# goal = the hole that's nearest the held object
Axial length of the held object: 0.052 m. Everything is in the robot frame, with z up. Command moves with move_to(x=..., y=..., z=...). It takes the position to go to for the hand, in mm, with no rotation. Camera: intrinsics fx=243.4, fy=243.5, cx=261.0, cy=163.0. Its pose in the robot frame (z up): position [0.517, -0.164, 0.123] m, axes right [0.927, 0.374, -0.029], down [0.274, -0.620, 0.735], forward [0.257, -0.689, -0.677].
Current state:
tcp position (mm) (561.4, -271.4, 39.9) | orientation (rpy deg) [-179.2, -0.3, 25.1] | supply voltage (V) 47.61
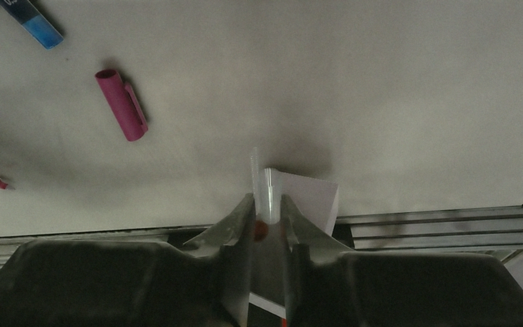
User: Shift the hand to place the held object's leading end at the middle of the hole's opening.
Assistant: move_to(x=557.4, y=-285.2, z=44.4)
